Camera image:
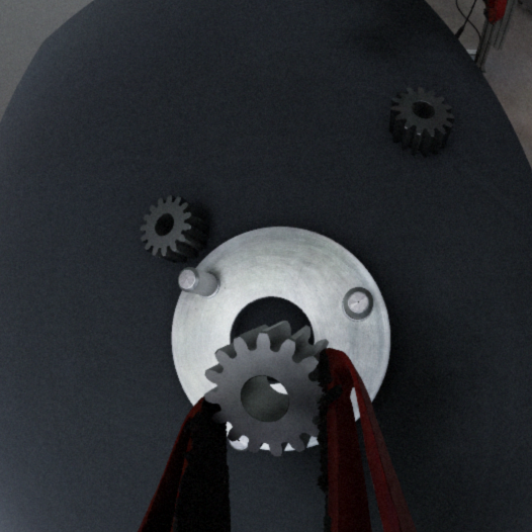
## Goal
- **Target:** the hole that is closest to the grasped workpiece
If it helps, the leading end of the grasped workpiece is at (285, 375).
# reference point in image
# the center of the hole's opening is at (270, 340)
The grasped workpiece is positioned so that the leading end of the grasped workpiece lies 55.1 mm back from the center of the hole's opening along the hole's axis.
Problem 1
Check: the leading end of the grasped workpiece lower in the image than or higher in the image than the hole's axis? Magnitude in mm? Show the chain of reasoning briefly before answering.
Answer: Leading end at (285, 375), hole at (270, 340)
Gap along the axis ≈ 55.1 mm
Pushed straight in, it lands at (307, 359)
Its miss has a component of 18.6 px toward the bottom of the picture
Scale that way ≈ 1.74 px/mm
Offset = 18.6 / 1.74 = 10.7 mm
So: 10.7 mm lower

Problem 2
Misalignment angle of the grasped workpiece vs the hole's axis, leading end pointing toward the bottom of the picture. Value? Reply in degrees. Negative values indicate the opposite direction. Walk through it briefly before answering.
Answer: Leading end at (285, 375)
20 mm back along its center line: (269, 393)
If it were straight, that would be at (271, 385)
The difference has a component of 8.6 px toward the bottom of the picture
At about 3.02 px/mm, that's 8.6 / 3.02 = 2.8 mm
Its back end leans asin(2.8 / 20) = 8° that way, so its leading end points toward the top of the picture
So: -8
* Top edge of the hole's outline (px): (269, 296)
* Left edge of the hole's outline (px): (229, 339)
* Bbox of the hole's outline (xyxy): [230, 297, 313, 383]
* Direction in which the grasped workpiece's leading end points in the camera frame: [0.35, 0.02, 0.94]
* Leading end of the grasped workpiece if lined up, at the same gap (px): (232, 346)
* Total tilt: 8 deg
